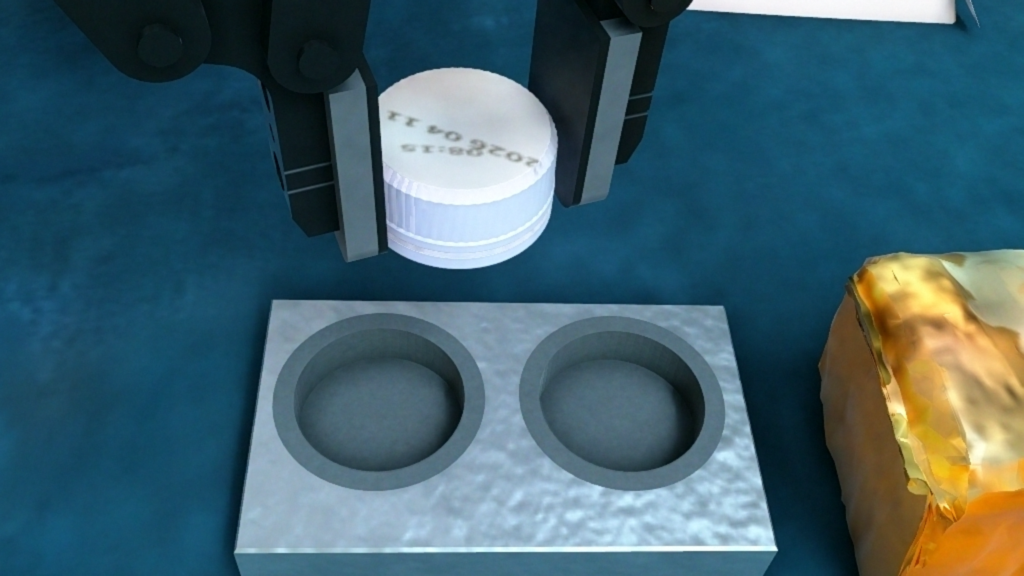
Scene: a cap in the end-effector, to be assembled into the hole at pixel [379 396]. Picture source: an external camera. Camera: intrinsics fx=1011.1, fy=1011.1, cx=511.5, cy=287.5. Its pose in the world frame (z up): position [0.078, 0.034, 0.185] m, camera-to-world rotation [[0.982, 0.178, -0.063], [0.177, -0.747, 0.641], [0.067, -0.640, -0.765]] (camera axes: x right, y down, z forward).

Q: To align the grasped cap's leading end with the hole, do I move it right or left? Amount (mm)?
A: 14.7 mm left
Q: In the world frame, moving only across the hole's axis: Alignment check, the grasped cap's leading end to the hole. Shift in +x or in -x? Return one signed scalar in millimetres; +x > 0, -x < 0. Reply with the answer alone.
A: -11.4
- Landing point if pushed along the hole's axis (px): [452, 347]
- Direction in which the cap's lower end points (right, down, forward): [-0.06, 0.64, 0.77]
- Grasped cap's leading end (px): [457, 198]
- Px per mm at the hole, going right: 5.1
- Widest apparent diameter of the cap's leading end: 189 px
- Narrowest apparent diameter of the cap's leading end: 135 px
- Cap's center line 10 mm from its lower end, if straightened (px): [459, 155]
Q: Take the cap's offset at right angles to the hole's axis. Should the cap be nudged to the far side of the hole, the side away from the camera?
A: No
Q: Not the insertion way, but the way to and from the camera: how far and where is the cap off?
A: 11.7 mm too far from the camera
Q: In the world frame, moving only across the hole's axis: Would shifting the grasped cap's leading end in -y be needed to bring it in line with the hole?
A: Yes
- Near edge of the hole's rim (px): [378, 471]
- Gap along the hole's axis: 43.6 mm
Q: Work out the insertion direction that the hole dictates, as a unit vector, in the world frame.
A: [0.00, 0.00, -1.00]
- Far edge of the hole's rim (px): [381, 328]
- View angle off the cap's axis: 45°
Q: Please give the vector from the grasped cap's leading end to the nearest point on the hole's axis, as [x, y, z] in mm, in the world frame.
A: [-11.4, -14.9, 0.0]
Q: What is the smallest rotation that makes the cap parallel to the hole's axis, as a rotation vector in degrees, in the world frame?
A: [0, 0, 0]
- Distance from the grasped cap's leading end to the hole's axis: 18.8 mm
